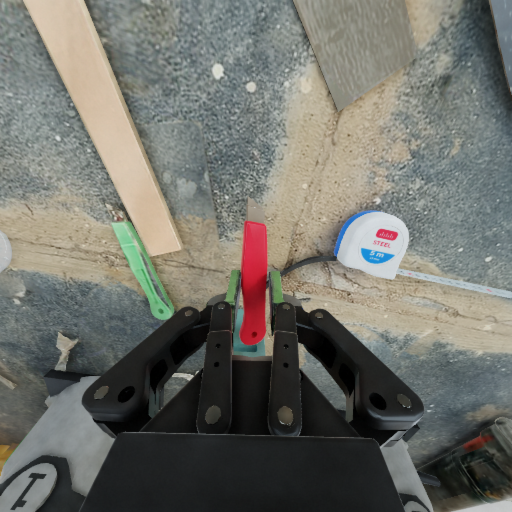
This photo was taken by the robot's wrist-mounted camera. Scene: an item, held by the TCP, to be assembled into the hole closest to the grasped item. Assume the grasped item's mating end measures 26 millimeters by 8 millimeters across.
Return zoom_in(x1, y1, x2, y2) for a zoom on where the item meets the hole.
zoom_in(160, 250, 300, 390)
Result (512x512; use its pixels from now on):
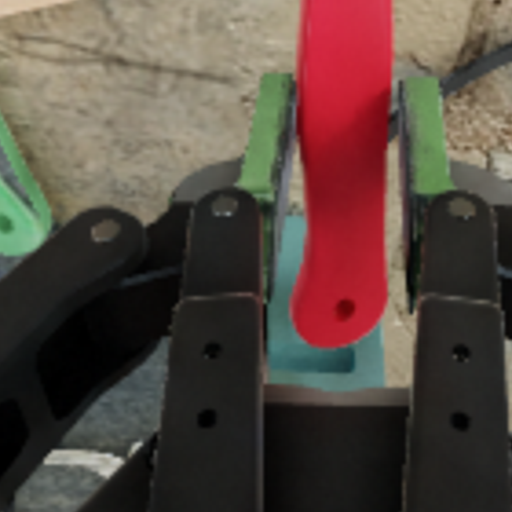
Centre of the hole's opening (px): [305, 357]
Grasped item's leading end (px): [338, 338]
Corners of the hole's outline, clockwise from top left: [257, 340], [354, 345], [355, 374], [253, 369]
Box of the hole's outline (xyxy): [253, 340, 355, 374]
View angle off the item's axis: 42°
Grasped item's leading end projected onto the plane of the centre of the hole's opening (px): [336, 358]

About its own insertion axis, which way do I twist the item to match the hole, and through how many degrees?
Clockwise, through 19 degrees.

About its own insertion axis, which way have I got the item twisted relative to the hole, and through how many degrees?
Counterclockwise, through 19 degrees.

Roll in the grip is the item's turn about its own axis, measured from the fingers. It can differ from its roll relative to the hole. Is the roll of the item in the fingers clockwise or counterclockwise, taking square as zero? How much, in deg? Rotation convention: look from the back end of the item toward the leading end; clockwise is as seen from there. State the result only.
20° counterclockwise

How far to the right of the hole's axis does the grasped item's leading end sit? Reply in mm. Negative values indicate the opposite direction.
8.4

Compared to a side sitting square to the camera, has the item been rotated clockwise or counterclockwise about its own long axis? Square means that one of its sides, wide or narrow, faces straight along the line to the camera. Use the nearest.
Counterclockwise
